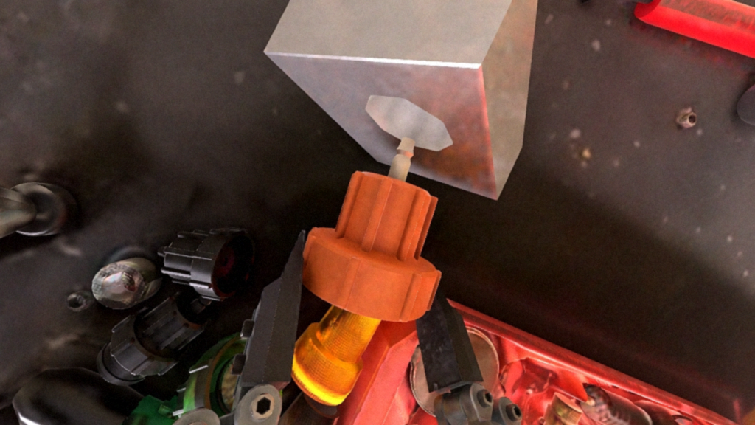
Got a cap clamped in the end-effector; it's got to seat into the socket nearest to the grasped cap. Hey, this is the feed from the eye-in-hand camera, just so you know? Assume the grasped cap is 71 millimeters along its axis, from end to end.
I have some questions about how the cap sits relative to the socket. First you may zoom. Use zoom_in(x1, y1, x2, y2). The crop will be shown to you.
zoom_in(230, 10, 530, 310)
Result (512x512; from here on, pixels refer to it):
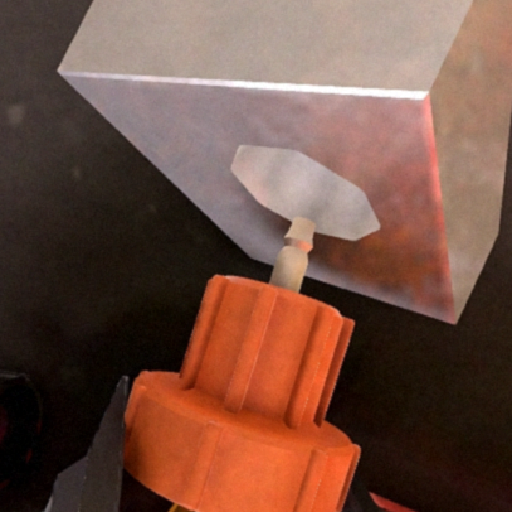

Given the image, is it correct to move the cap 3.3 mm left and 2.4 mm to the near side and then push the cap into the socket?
No. Tilt the cap's rear end 9° left and 4° to the near side, pivoting on its leading end. Then make that move, and push it straight in.

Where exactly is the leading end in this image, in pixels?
(304, 221)

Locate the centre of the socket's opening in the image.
(302, 197)

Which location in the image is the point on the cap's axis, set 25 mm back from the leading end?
(276, 310)

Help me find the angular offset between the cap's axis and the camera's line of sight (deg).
75

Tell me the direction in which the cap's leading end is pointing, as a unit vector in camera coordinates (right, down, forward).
[0.30, -0.95, -0.03]

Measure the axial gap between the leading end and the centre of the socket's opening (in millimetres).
4.5

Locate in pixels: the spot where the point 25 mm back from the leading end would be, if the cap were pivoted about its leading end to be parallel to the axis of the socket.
(264, 305)

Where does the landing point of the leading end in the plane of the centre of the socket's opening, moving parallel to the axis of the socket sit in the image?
(312, 206)
